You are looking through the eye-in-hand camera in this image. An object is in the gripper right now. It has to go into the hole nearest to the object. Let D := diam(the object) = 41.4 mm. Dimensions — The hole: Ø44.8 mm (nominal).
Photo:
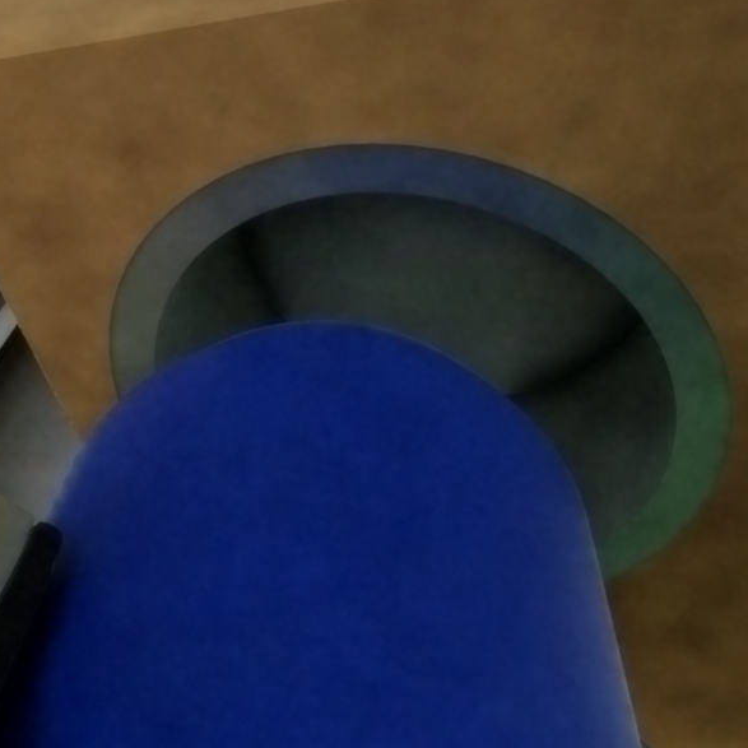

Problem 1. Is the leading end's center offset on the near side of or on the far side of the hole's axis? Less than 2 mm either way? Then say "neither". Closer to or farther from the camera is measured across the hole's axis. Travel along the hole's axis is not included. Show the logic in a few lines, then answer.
Leading end at [327, 511], hole at [404, 411]
Gap along the axis ≈ 8.2 mm
Pushed straight in, it lands at [347, 441]
Its miss has a component of 44.2 px to the far side
Scale that way ≈ 8.03 px/mm
Offset = 44.2 / 8.03 = 5.5 mm
Final answer: far side
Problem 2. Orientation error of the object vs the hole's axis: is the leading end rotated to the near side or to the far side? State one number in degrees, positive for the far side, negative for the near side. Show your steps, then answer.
If it were straight, the object would be seen about 50° from end-on
It's seen about 35° from end-on
Its back end leans 50 - 35 = 15° to the near side, so its leading end points to the far side
Final answer: +15
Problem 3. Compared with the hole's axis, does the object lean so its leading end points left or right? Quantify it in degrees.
left, 6°
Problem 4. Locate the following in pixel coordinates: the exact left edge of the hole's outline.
[154, 345]
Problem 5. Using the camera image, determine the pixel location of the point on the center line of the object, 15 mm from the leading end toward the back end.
[313, 634]
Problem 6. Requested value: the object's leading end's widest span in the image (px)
439 px
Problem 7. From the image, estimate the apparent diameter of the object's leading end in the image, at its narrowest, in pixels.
366 px
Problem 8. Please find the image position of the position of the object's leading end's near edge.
[368, 317]
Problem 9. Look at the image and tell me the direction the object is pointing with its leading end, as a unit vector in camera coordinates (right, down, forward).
[0.06, -0.39, 0.92]
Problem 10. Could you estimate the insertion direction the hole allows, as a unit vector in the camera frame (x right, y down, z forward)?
[0.20, -0.59, 0.78]
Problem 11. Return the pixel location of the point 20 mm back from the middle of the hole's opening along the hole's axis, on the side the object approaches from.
[360, 603]
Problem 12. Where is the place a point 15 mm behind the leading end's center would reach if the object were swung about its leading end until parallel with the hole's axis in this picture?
[284, 666]
